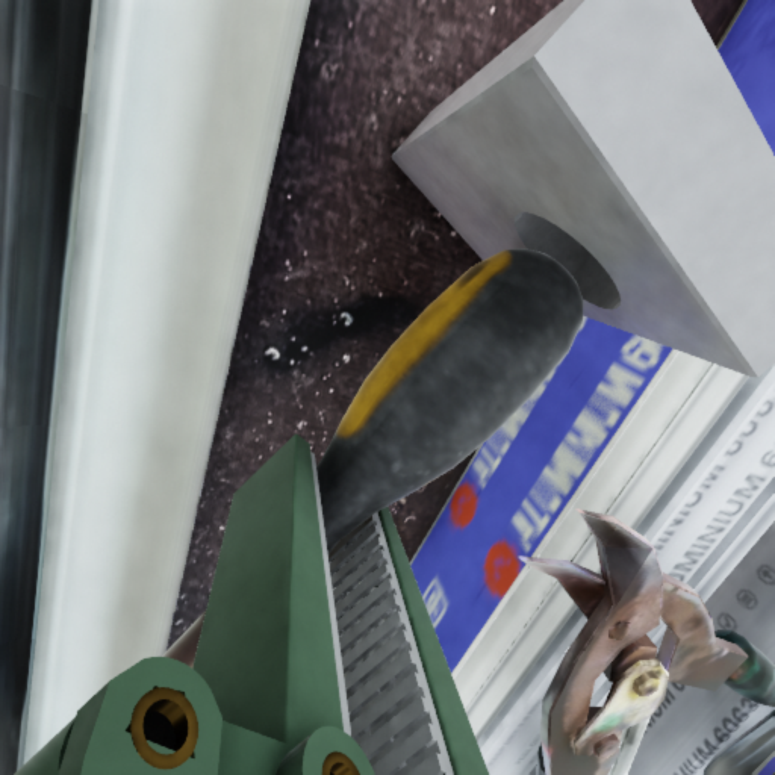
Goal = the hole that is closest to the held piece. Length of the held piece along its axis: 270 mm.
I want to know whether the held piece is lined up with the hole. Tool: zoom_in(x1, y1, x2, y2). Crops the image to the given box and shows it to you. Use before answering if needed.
zoom_in(280, 160, 750, 630)
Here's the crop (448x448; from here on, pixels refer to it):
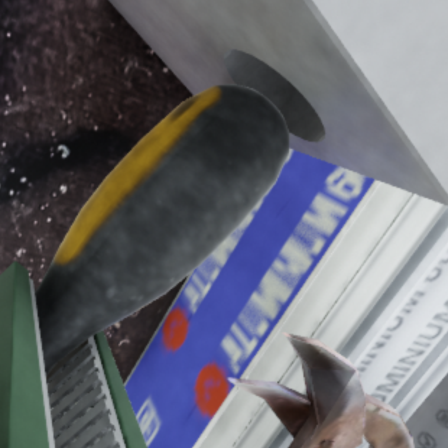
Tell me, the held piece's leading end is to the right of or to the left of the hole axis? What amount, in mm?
0.0 mm
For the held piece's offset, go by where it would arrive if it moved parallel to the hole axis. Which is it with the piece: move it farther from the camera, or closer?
Move it closer to the camera, 5.4 mm.
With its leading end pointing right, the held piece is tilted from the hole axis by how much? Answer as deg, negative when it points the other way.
-1
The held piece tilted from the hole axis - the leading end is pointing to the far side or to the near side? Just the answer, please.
far side
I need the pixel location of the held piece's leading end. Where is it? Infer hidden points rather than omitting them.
[264, 104]
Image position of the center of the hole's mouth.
[271, 97]
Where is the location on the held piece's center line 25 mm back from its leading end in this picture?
[194, 177]
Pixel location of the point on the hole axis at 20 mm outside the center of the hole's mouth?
[210, 158]
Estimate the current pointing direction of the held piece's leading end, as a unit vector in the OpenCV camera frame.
[0.69, -0.72, -0.05]
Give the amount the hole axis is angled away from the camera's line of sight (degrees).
74
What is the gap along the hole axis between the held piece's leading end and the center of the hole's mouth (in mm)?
0.7
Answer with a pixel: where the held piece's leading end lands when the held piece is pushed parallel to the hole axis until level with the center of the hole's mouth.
[266, 101]
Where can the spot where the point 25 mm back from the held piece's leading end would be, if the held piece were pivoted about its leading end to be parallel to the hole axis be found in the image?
[192, 176]
